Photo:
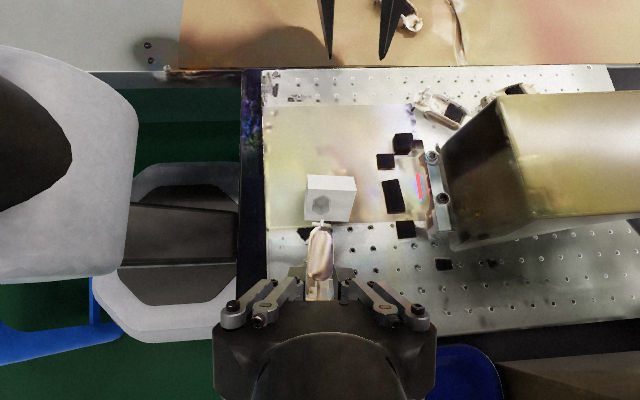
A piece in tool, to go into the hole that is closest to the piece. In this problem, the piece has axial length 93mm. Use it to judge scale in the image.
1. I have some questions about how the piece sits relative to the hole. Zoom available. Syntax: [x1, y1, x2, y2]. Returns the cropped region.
[240, 170, 410, 340]
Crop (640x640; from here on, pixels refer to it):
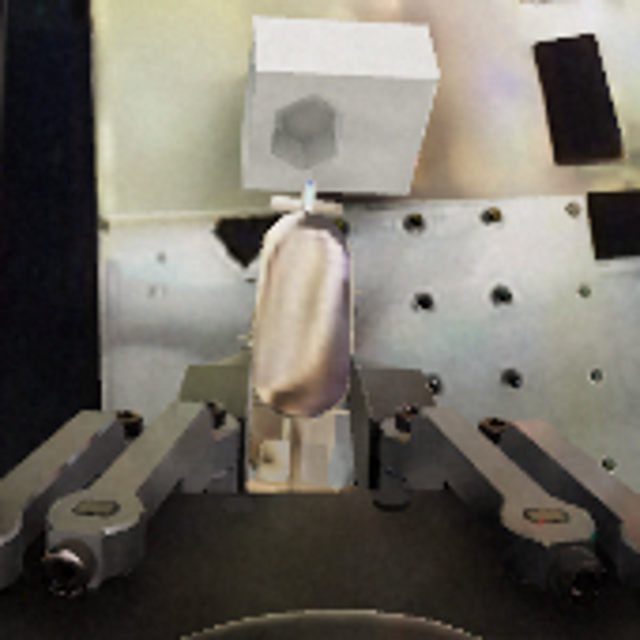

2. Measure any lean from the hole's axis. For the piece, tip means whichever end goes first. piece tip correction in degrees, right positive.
-5.8

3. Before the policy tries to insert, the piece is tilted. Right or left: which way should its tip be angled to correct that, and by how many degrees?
Left, 5.8 degrees

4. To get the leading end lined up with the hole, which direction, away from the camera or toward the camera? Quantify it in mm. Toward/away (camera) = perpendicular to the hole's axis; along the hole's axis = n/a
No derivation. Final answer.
Toward, 3.6 mm

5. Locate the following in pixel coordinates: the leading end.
(305, 198)

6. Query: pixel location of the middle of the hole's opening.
(307, 133)

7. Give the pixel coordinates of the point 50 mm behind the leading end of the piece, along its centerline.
(296, 362)

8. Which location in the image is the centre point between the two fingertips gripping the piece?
(300, 361)

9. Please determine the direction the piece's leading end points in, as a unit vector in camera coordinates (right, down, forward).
[0.04, -0.68, 0.73]

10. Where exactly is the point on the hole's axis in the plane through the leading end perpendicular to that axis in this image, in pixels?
(312, 188)

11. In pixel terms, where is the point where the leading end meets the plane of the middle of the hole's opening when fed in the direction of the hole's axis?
(300, 143)
